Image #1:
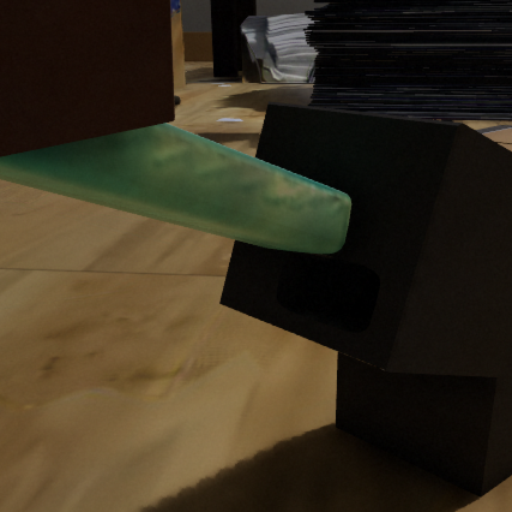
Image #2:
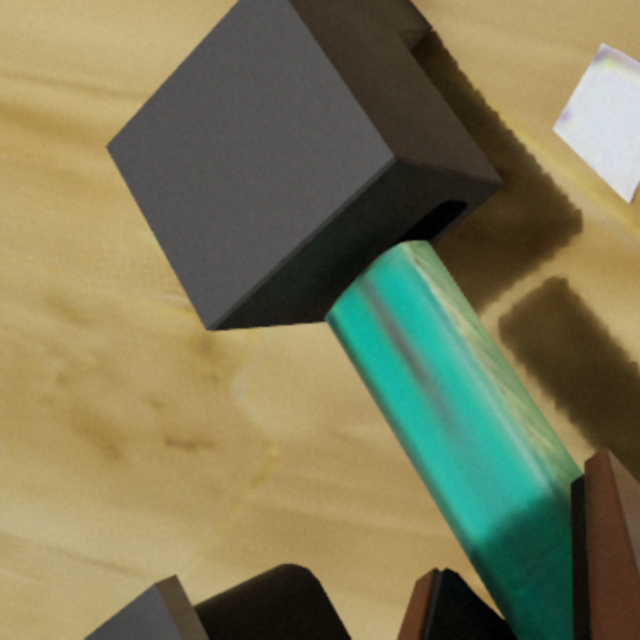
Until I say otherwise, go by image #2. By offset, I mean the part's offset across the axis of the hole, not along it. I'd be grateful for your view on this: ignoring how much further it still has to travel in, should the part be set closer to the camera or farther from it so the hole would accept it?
farther
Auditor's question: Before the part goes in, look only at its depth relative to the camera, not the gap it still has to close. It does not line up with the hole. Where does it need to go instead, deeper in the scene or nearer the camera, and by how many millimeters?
Deeper in the scene, 7 mm
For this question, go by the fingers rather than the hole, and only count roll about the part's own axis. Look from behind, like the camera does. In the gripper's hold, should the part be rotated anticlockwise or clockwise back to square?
It should be rotated clockwise by 11 degrees.
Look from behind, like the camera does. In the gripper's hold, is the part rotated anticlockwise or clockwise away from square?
It's rotated anticlockwise by 11 degrees.
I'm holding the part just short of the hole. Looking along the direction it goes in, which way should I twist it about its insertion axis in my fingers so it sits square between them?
Clockwise
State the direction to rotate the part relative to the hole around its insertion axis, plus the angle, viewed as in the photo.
clockwise, 7°
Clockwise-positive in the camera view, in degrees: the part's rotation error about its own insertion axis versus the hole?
-7°
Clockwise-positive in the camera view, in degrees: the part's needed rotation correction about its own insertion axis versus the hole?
7°
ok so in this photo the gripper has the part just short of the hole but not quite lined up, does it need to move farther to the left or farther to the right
farther to the right
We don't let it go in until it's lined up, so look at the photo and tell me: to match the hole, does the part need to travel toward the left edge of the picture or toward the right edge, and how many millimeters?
Toward the right edge, 10 mm
